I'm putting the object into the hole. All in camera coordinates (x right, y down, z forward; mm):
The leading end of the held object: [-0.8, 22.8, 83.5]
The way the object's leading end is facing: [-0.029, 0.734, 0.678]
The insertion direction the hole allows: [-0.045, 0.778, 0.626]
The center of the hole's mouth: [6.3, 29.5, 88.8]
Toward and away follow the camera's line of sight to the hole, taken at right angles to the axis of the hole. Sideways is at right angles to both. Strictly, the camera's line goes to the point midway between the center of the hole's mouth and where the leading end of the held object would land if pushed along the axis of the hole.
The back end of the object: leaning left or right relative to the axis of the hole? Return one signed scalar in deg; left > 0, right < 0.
0
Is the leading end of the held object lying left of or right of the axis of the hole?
Left
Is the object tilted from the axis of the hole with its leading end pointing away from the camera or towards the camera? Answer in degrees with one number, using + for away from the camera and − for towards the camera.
+4
